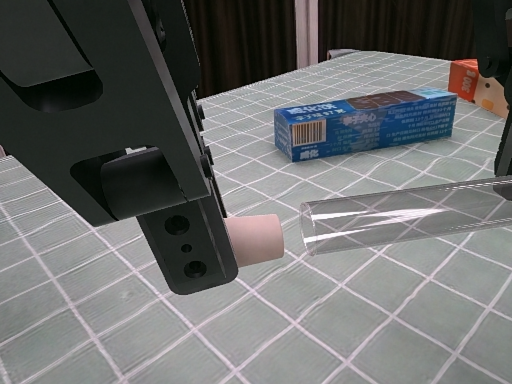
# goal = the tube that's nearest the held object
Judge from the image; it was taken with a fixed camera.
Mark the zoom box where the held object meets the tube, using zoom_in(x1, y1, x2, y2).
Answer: zoom_in(230, 180, 350, 300)
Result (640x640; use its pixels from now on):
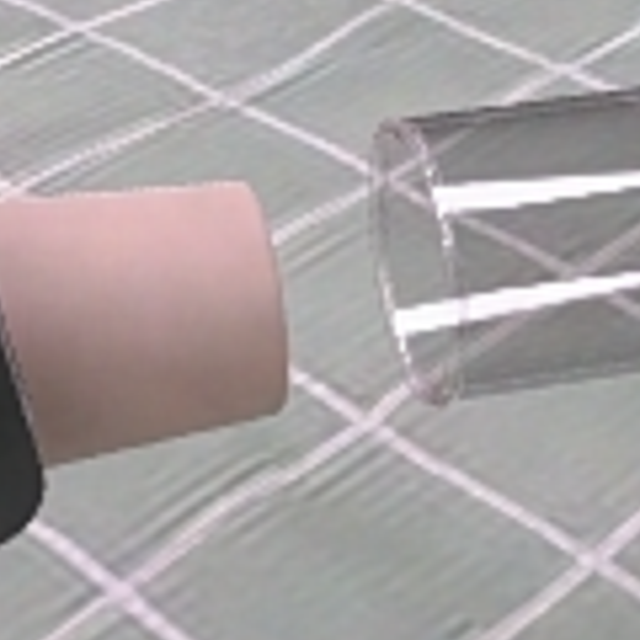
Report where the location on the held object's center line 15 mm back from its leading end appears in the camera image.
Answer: [39, 331]
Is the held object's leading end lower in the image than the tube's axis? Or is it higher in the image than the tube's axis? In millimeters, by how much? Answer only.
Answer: lower, 0.9 mm
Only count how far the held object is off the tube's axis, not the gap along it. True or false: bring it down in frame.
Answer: False
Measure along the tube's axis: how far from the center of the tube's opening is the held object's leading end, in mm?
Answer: 10.2 mm
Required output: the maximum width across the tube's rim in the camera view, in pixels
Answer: 256 px
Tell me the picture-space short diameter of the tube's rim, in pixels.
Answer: 62 px
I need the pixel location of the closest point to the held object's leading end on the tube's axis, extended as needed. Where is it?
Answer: [258, 283]
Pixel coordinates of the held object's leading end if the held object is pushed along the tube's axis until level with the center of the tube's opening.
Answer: [413, 275]
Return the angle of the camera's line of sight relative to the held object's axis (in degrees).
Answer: 80°
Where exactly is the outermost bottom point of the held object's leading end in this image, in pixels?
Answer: [283, 415]
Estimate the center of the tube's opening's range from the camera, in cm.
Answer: 14.3 cm
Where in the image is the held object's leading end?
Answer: [264, 296]
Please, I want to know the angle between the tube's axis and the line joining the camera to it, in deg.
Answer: 76°
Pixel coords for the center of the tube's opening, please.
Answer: [406, 263]
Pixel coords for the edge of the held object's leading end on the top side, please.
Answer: [246, 180]
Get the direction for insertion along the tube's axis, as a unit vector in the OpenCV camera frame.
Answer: [0.98, -0.12, 0.13]
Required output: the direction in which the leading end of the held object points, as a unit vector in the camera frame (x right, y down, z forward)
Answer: [0.98, -0.14, 0.12]
